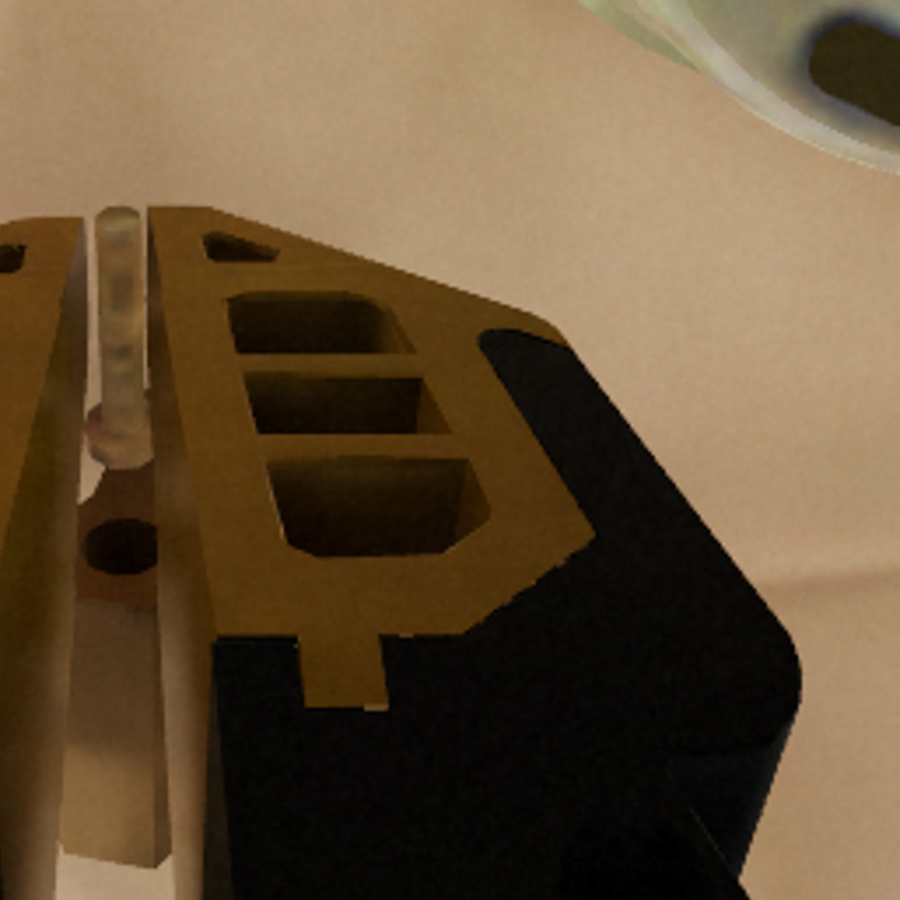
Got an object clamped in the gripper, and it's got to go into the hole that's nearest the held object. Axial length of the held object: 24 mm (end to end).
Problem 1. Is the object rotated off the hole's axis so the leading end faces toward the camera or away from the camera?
away
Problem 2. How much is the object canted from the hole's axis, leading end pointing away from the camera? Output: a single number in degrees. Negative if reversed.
7.8
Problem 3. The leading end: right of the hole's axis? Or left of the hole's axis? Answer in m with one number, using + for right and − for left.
0.0001
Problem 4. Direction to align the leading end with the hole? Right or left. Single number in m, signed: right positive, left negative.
-0.0001
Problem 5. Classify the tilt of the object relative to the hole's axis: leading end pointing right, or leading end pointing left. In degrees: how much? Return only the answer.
right, 0.3°
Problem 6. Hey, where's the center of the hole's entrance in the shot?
[124, 546]
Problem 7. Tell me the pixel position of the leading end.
[123, 441]
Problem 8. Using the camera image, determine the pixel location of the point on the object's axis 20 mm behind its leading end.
[119, 250]
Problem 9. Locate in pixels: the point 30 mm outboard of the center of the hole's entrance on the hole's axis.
[120, 239]
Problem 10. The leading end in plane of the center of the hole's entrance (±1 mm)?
no
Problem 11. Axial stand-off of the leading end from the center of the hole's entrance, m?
0.0102 m
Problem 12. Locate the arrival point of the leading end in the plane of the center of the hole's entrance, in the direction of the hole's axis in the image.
[124, 541]
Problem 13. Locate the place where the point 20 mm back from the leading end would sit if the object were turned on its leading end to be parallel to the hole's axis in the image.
[120, 232]
